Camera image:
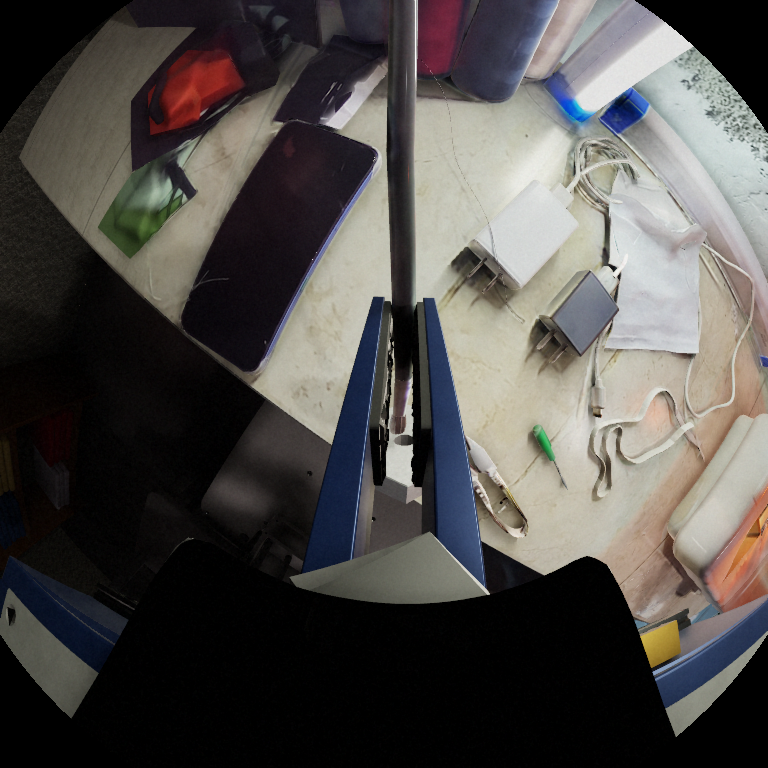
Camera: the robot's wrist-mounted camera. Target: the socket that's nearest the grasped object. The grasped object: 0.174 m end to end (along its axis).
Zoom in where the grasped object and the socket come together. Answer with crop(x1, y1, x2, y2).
crop(350, 370, 450, 470)
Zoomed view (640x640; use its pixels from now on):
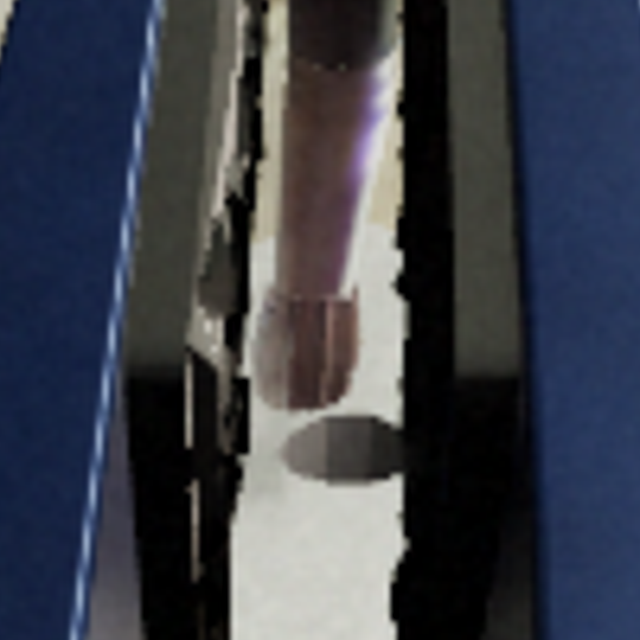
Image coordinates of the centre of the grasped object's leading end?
(301, 404)
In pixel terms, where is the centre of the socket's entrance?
(351, 448)
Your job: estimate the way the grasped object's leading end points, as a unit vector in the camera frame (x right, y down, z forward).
[0.01, 0.63, 0.77]
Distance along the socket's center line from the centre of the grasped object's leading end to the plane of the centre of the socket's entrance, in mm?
4.8 mm
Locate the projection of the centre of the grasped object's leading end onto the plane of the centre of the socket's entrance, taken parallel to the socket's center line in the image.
(300, 441)
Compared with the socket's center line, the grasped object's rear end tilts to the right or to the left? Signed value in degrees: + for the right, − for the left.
+1
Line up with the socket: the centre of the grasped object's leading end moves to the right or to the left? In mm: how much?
right, 4.1 mm
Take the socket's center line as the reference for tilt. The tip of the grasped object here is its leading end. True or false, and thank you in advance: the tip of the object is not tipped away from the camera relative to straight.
False
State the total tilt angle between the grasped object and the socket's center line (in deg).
9°
